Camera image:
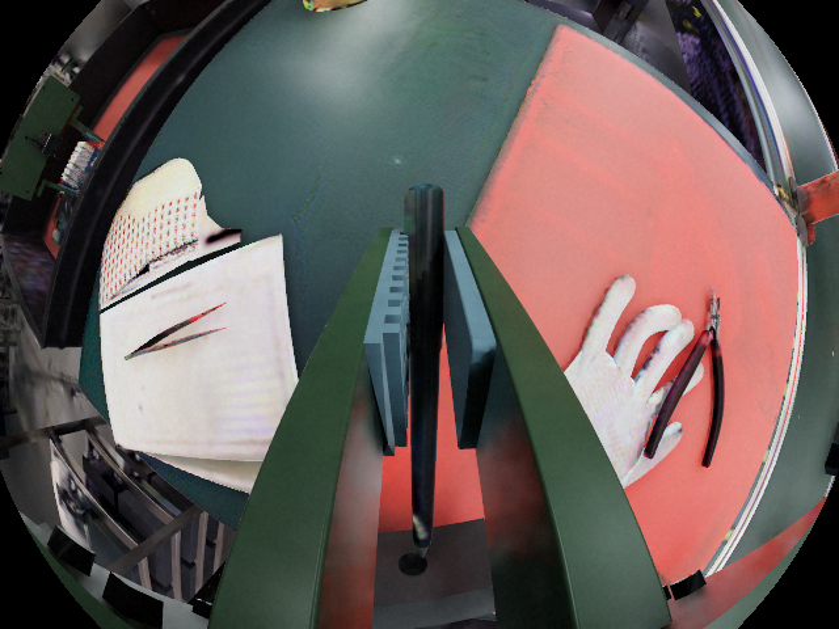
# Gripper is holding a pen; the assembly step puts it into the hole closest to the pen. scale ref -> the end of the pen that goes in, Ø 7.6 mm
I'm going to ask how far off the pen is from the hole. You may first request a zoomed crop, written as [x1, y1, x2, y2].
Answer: [370, 470, 510, 610]
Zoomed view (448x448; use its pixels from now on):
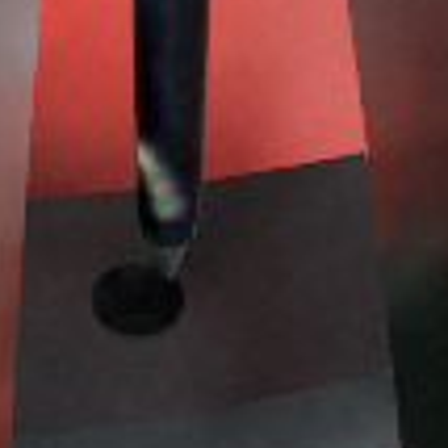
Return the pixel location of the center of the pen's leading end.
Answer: (167, 275)
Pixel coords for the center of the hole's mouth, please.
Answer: (137, 299)
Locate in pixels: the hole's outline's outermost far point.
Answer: (137, 263)
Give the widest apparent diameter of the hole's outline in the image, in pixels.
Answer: 95 px
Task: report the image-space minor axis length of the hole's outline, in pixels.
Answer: 73 px
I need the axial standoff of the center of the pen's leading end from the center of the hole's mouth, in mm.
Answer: 3 mm
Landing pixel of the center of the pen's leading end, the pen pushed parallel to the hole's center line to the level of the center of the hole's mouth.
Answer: (167, 284)
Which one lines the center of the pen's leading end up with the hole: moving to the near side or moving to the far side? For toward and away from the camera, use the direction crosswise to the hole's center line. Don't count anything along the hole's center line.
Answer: Near side
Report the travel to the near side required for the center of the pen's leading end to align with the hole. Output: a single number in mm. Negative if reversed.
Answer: +3
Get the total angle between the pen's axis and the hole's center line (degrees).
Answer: 1°
